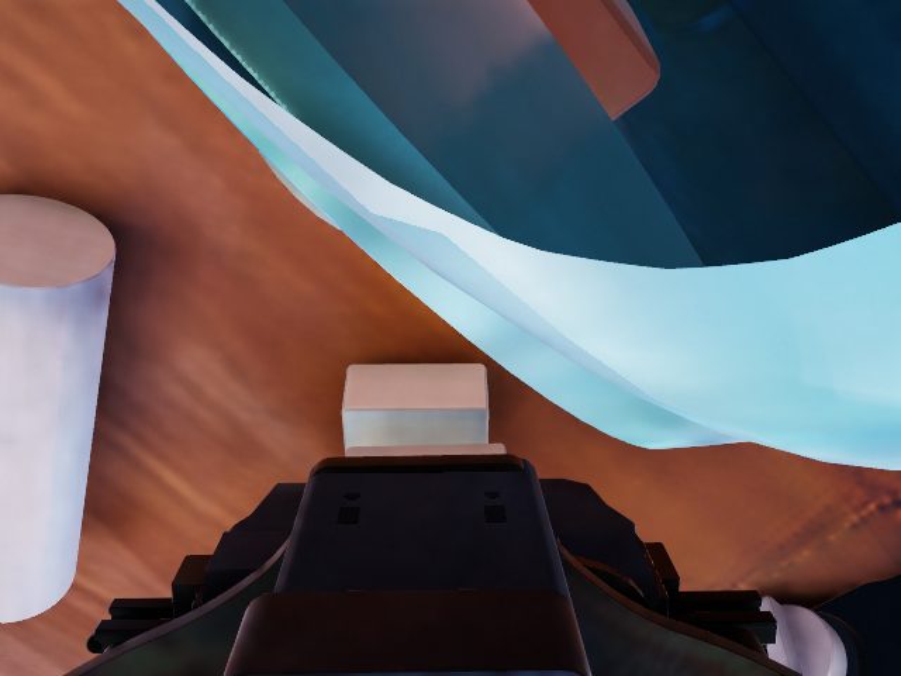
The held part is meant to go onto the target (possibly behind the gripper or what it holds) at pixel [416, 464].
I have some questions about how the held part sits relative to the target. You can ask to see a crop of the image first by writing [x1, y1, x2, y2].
[260, 330, 550, 620]
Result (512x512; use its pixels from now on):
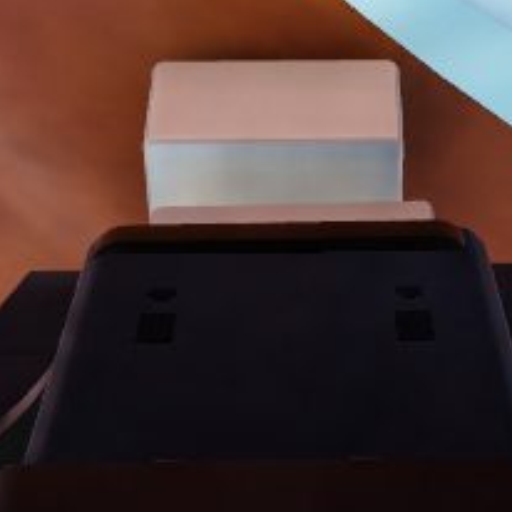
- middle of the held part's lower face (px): [294, 324]
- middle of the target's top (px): [275, 238]
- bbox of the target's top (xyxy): [140, 138, 405, 329]
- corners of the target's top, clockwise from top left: [140, 139], [405, 138], [398, 328], [156, 329]
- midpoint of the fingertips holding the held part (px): [294, 320]
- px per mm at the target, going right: 8.5
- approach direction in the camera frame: [-0.01, -0.58, 0.81]
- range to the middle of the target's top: 20.4 cm
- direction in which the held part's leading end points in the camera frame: [-0.02, -0.24, 0.97]
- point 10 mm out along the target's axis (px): [273, 299]
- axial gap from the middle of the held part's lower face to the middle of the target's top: 11.4 mm
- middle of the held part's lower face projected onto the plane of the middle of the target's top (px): [295, 254]

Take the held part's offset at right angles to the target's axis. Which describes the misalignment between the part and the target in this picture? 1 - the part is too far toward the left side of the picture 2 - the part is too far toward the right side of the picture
2

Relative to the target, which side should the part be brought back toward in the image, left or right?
Left

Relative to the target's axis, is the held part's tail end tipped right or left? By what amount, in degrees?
0 degrees

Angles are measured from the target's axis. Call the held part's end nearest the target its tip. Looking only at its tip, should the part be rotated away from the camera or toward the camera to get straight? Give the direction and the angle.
Toward the camera, 21°

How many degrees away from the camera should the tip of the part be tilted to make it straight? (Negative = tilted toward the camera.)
-21°

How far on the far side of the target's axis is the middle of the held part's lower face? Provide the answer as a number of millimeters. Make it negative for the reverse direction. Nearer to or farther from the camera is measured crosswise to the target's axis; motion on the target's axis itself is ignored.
2.5

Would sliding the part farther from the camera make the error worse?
Yes
